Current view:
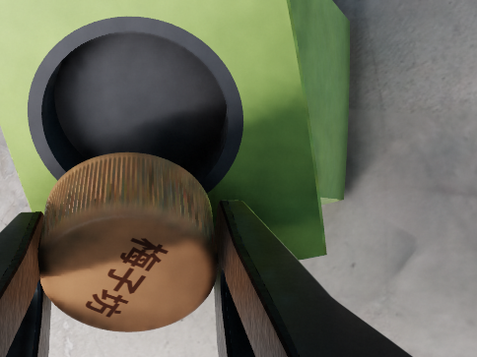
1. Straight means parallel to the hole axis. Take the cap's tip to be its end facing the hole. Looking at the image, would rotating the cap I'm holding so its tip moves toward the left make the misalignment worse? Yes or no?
Yes
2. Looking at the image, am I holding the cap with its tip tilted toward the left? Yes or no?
Yes
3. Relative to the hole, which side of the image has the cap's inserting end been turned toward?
Left
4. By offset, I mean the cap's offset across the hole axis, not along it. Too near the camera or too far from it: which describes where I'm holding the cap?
Too far from it.
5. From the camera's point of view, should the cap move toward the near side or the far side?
Toward the near side.
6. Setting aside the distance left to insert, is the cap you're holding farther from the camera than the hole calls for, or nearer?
Farther
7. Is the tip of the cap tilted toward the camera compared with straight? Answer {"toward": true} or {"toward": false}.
{"toward": true}
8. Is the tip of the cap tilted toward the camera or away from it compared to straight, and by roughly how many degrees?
Toward the camera, 4°
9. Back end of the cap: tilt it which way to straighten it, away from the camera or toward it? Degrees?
Toward the camera, 4°
